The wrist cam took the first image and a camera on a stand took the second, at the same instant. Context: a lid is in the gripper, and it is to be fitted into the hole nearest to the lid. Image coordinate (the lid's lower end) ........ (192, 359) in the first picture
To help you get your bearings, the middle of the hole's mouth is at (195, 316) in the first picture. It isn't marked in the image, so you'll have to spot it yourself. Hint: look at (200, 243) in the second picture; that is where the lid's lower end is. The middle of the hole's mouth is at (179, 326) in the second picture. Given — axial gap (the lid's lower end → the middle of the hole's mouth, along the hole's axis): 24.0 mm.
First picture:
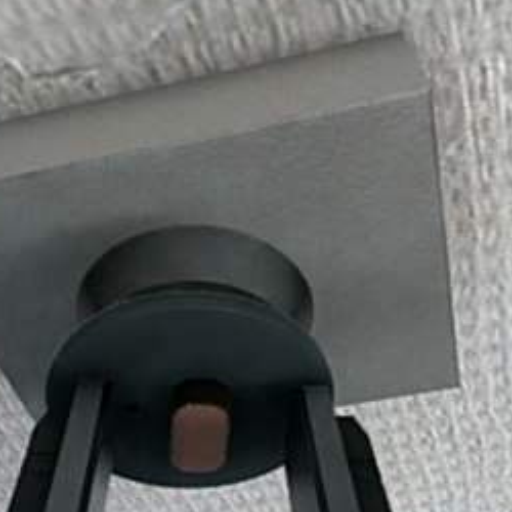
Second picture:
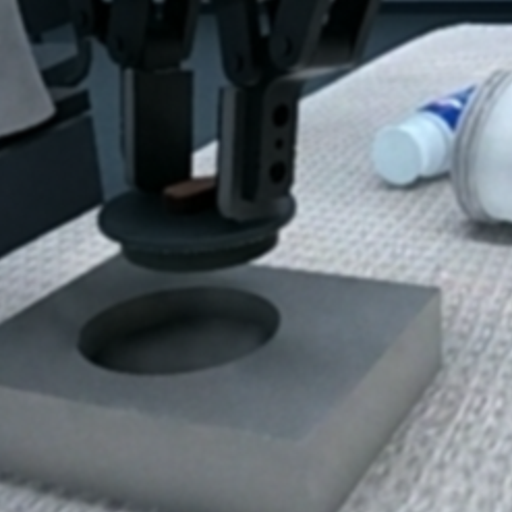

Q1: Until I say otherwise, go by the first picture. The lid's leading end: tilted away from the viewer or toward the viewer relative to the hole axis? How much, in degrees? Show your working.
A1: If it were straight, the lid would be seen about 51° from end-on
It's seen about 50° from end-on
Its back end leans 51 - 50 = 1° toward the viewer, so its leading end points away from the viewer
Final answer: 1 deg away

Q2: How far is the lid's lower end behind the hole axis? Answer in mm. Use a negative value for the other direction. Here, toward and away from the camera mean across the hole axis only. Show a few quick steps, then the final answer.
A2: The first picture: leading end at (192, 359), hole at (195, 316)
The second picture: leading end at (200, 243), hole at (179, 326)
Let g be the gap along the axis, d the offset away from the first picture's camera, and s the offset to the right in the first picture
s ≈ -0.3 mm
In the first picture it looks 9.4 mm out along the axis: 0.73 g + 0.68 d = 9.4
In the second picture it looks 24.9 mm out along the axis: 0.91 g - 0.25 d - 0.33 s = 24.9
Solving: g = 24.0 mm, d = -11.9 mm
Final answer: -11.9
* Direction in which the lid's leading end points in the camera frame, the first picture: [-0.03, -0.53, 0.85]
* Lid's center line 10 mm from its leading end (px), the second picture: (198, 212)
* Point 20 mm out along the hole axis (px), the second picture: (172, 267)
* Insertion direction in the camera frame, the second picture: [0.05, 0.93, 0.36]
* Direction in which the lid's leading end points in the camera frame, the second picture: [0.03, 0.93, 0.36]
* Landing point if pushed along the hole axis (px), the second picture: (208, 313)
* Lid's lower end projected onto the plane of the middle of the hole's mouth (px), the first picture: (196, 283)

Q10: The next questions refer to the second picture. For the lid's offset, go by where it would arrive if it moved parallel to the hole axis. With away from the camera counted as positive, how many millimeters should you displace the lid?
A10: -7.7 mm

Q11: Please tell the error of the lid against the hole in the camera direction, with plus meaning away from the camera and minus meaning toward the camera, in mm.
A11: +7.7 mm
